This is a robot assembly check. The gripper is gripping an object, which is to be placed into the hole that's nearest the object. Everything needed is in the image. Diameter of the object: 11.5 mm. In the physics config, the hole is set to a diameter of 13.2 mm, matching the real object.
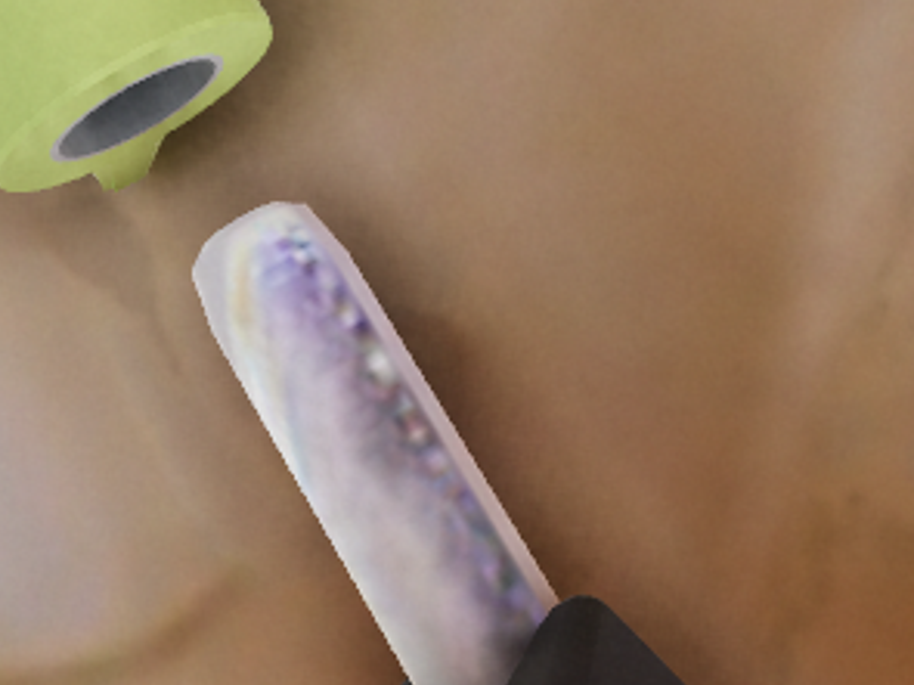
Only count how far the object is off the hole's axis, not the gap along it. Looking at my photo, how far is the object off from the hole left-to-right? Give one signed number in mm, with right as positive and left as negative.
+2.2 mm
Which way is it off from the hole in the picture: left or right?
Right
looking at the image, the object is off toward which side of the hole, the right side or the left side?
the right side
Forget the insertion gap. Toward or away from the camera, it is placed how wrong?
Too far away from the camera
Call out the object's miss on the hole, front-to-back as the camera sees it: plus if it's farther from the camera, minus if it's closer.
+2.8 mm
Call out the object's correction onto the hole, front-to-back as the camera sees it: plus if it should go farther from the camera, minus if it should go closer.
-2.8 mm
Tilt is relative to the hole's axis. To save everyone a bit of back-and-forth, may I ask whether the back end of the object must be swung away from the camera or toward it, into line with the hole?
Away
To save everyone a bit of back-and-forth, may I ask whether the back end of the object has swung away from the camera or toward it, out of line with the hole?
Toward
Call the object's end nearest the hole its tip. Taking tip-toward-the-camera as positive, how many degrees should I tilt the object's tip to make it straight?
4 degrees
